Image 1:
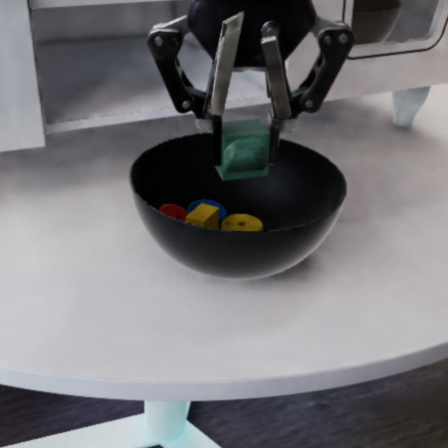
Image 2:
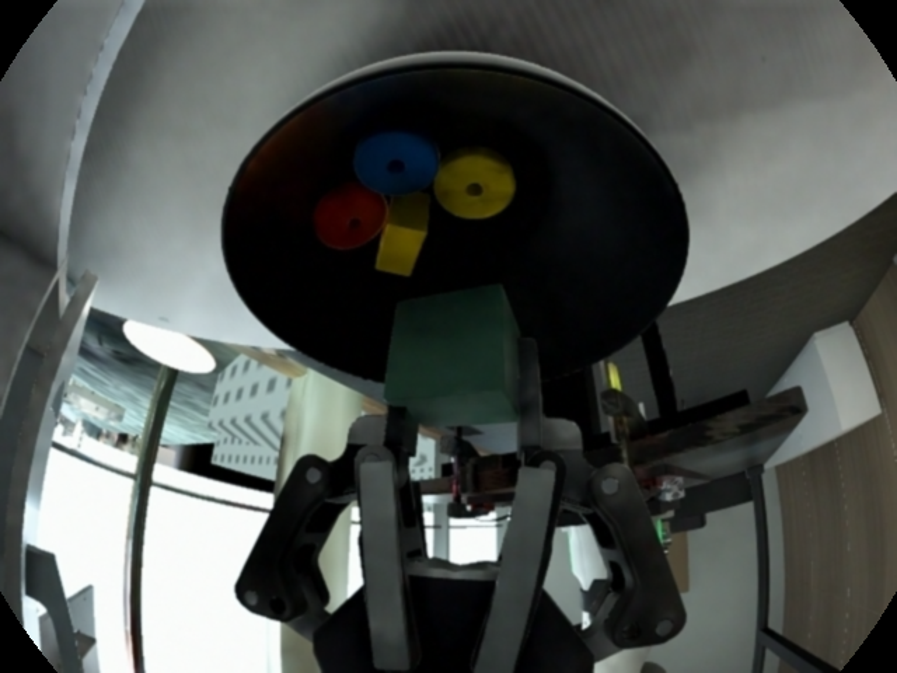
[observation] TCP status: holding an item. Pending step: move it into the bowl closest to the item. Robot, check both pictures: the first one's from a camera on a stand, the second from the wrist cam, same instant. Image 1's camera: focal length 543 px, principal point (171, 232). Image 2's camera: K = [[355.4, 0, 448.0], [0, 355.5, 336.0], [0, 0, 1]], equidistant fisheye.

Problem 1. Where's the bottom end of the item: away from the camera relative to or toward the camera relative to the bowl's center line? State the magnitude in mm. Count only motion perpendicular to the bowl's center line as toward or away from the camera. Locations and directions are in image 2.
0.5 mm away
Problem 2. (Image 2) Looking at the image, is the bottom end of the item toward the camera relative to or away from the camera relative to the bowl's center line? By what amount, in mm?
0.5 mm away
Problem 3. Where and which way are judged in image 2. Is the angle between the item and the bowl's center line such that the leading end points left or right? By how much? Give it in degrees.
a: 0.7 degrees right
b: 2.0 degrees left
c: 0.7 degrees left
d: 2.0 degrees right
d
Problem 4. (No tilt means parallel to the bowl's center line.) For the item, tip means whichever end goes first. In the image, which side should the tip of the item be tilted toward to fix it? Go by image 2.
Left
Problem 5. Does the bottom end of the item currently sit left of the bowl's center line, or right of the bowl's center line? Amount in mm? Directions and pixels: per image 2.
2.9 mm right
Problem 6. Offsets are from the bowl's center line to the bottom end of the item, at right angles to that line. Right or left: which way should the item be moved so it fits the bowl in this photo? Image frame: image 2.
left
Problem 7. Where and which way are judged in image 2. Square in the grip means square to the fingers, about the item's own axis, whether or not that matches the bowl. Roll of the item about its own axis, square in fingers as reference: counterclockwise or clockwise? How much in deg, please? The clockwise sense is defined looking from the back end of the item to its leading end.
14.5 degrees counterclockwise
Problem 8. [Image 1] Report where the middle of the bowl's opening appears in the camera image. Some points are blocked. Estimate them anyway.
(236, 173)
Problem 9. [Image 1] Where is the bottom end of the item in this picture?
(240, 170)
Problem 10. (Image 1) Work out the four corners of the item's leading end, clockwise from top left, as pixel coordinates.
(212, 164), (256, 159), (268, 176), (222, 181)
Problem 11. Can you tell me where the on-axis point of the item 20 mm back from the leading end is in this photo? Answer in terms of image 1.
(241, 146)
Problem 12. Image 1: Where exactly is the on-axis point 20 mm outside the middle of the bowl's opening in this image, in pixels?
(238, 150)
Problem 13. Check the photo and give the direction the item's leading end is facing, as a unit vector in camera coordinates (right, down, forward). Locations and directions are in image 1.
[0.03, 0.84, 0.54]
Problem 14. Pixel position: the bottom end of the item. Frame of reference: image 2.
(461, 316)
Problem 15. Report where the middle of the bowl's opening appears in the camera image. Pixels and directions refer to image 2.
(453, 307)
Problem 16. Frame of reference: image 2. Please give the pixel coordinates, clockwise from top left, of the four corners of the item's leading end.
(396, 301), (501, 281), (520, 331), (431, 343)
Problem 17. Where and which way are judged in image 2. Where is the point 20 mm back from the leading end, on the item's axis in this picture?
(459, 367)
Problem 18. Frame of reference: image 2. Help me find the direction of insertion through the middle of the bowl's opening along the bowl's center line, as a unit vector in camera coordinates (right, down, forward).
[0.02, -0.87, 0.50]
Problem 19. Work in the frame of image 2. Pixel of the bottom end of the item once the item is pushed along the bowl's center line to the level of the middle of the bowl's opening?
(461, 308)
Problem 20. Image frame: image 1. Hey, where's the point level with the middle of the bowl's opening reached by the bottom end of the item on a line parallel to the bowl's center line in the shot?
(239, 174)
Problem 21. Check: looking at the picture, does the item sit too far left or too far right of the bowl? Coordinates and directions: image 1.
Too far right
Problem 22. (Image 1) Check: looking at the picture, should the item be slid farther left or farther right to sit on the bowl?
Farther left
